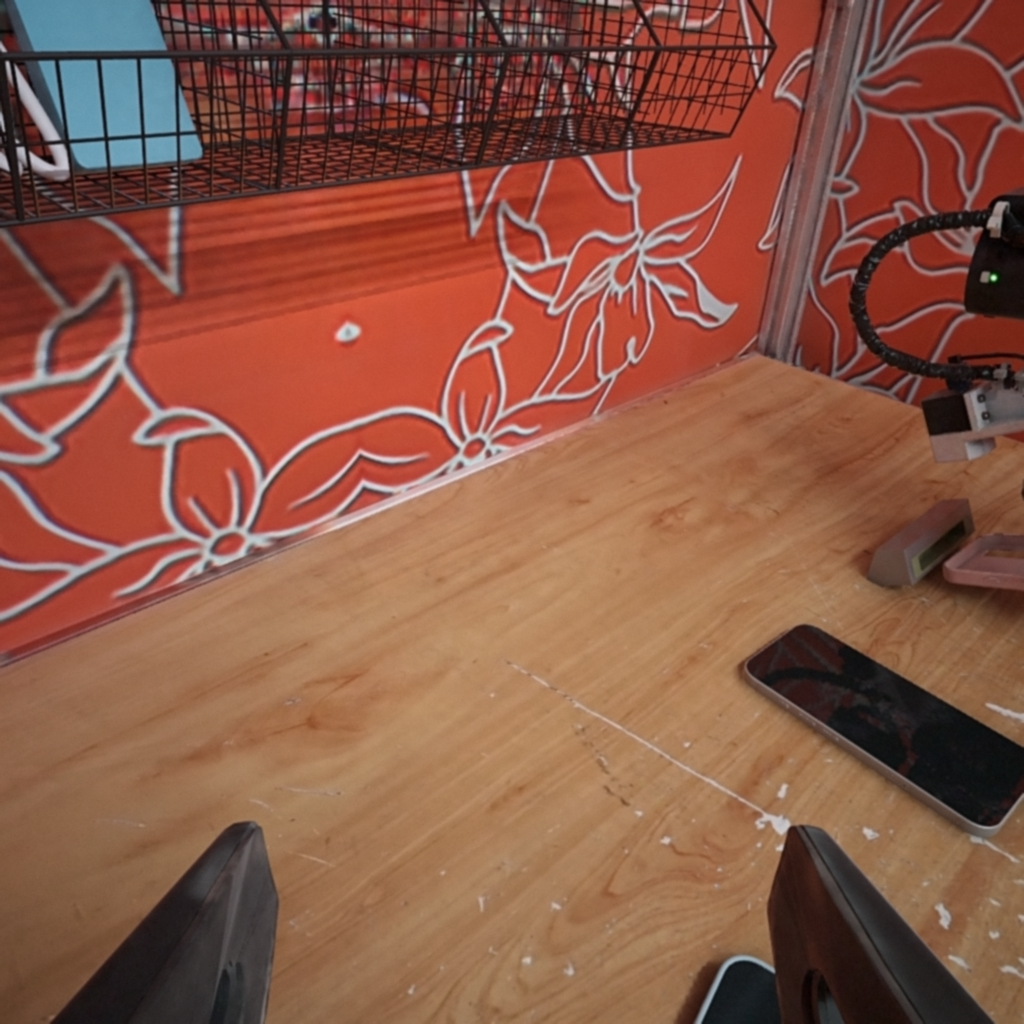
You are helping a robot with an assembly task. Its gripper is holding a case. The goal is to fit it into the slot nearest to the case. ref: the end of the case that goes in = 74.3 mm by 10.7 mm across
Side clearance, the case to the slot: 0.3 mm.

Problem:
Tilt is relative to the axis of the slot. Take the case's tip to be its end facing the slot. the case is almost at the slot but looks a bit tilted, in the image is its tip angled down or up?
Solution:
its tip is angled up.
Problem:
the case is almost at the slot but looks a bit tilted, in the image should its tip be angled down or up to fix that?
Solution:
its tip should be angled down.
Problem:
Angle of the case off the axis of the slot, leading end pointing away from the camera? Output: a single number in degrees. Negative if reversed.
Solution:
0
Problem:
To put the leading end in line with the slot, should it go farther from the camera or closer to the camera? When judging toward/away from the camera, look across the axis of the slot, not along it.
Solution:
closer
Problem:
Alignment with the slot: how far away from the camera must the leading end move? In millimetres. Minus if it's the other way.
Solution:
-5.2
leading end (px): (960, 556)
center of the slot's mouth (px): (943, 544)
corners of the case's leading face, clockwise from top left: (940, 564), (978, 534), (979, 548), (941, 578)
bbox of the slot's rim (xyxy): [917, 519, 966, 572]
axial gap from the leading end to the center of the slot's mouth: 9.3 mm
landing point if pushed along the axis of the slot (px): (946, 556)
